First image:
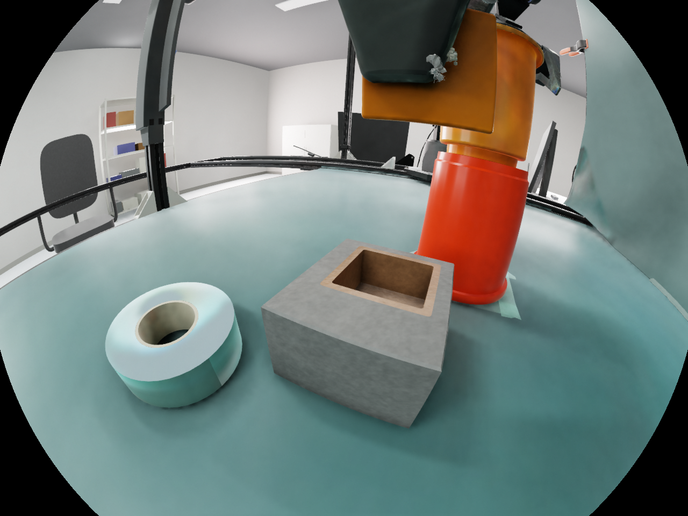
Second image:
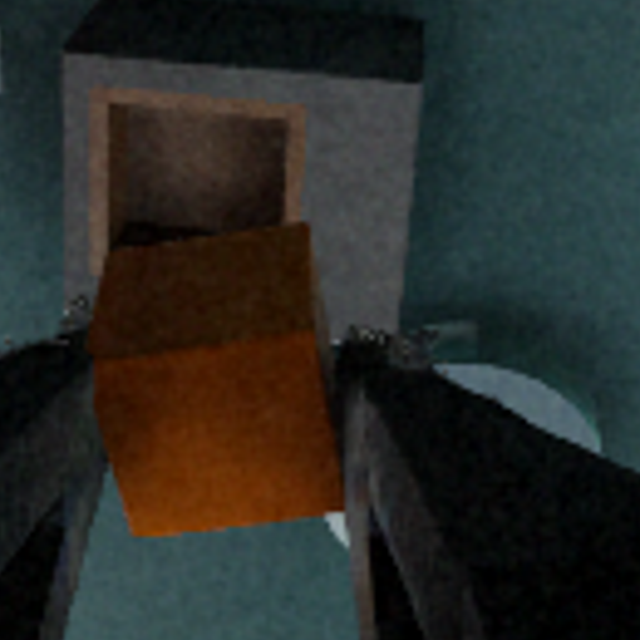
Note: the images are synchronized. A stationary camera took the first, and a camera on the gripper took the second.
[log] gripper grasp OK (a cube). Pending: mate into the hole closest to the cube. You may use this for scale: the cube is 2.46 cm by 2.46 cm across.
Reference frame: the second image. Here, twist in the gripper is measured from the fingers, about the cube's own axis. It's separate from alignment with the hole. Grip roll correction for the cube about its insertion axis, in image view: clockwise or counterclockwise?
clockwise
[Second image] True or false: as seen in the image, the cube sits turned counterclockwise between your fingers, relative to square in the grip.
True
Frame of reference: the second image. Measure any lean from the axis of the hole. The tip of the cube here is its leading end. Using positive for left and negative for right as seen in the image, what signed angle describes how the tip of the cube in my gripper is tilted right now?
6°
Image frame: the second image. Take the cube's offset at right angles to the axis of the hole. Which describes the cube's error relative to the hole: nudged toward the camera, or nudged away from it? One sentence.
It's nudged toward the camera.
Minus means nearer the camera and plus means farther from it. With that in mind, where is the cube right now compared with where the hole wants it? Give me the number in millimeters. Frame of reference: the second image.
-8.3 mm
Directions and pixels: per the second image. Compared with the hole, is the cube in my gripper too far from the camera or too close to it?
It's too close to the camera.
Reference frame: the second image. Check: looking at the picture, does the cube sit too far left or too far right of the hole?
Too far right
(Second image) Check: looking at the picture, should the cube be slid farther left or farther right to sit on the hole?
Farther left
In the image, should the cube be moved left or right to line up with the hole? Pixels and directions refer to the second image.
Left
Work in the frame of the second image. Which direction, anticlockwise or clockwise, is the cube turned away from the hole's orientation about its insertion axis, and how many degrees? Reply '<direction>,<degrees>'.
anticlockwise,13
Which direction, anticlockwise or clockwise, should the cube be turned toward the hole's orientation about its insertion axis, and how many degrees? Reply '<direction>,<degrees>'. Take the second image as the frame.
clockwise,13
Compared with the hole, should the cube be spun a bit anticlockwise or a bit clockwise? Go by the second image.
clockwise
